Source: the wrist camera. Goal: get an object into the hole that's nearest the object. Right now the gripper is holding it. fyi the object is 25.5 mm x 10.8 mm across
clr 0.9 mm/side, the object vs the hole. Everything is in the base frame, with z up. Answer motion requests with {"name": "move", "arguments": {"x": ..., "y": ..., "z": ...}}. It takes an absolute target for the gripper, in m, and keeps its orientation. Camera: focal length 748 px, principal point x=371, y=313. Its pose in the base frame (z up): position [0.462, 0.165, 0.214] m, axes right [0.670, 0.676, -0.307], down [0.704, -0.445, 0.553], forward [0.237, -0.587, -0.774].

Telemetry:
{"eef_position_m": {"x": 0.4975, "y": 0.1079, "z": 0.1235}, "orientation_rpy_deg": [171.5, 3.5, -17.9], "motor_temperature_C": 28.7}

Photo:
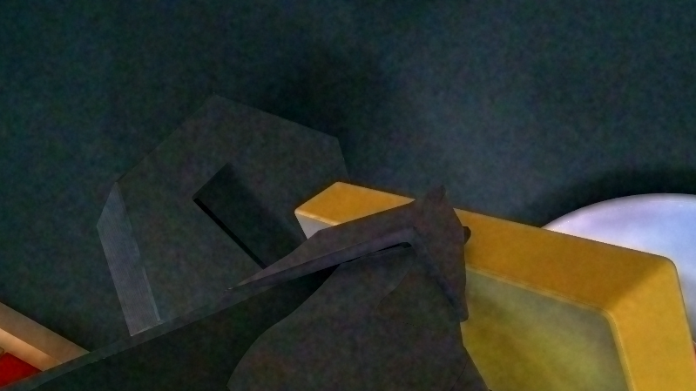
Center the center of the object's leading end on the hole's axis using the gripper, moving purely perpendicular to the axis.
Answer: {"name": "move", "arguments": {"x": 0.4834, "y": 0.1081, "z": 0.1232}}
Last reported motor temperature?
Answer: 28.7 C
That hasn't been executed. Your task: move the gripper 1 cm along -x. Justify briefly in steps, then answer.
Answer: Now at {"x": 0.4975, "y": 0.1079, "z": 0.1235}
Move by {"x": -0.0100, "y": 0.0000, "z": 0.0000}
x: 0.4975 - 0.0100 = 0.4875
y: 0.1079 + 0.0000 = 0.1079
z: 0.1235 + 0.0000 = 0.1235
Answer: {"name": "move", "arguments": {"x": 0.4875, "y": 0.1079, "z": 0.1235}}
